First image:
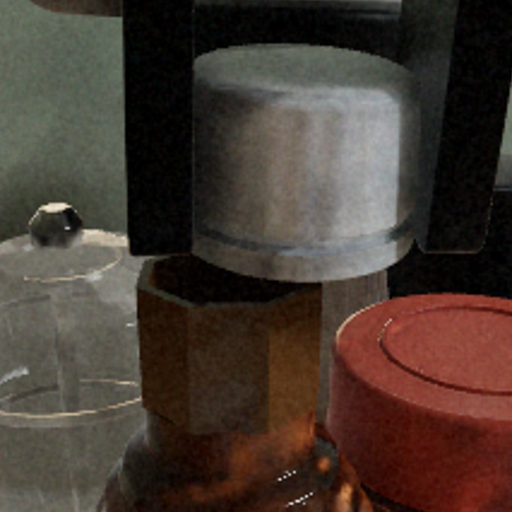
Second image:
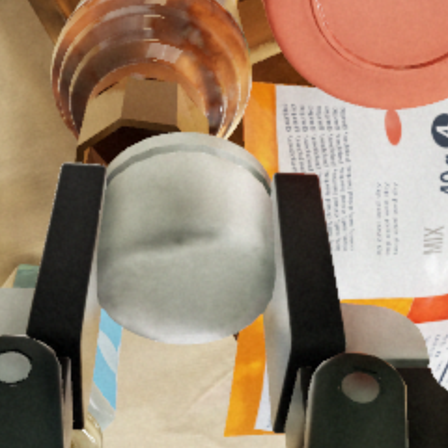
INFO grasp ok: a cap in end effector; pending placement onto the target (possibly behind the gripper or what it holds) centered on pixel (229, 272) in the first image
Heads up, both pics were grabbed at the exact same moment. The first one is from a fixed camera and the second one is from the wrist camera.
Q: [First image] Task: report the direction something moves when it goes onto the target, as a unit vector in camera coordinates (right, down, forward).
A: [-0.04, 0.90, 0.44]

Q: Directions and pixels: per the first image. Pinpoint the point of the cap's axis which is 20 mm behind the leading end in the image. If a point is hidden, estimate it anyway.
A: [304, 67]

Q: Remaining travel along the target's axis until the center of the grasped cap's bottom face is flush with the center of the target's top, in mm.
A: 6.0 mm

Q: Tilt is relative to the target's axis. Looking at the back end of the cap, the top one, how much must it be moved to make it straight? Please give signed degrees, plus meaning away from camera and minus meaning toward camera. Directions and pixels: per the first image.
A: +7°

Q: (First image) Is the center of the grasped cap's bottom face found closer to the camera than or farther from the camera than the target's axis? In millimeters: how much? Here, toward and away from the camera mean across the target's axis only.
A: farther, 0.5 mm

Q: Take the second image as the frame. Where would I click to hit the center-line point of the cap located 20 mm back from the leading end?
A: [184, 290]

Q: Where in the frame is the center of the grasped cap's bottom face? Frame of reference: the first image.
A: [294, 226]

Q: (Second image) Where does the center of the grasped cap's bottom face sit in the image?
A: [185, 202]

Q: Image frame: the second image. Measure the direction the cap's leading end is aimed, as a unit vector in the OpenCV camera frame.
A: [0.01, -0.56, 0.83]

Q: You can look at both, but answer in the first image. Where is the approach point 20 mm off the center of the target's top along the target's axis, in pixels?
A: [230, 113]

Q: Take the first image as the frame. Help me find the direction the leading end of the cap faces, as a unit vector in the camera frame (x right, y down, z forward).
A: [-0.08, 0.84, 0.54]

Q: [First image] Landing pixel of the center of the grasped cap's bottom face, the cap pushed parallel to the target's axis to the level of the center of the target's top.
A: [292, 272]

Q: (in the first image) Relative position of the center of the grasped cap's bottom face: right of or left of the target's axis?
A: right

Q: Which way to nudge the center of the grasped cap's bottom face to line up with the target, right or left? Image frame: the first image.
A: left

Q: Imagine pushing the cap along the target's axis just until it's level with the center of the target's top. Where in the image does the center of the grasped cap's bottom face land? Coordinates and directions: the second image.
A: [185, 183]

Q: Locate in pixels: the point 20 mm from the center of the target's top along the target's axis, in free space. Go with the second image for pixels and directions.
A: [132, 248]

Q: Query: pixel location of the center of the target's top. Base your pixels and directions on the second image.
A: [139, 179]

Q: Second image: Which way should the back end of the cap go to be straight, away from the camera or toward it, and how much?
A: Toward the camera, 7 degrees.
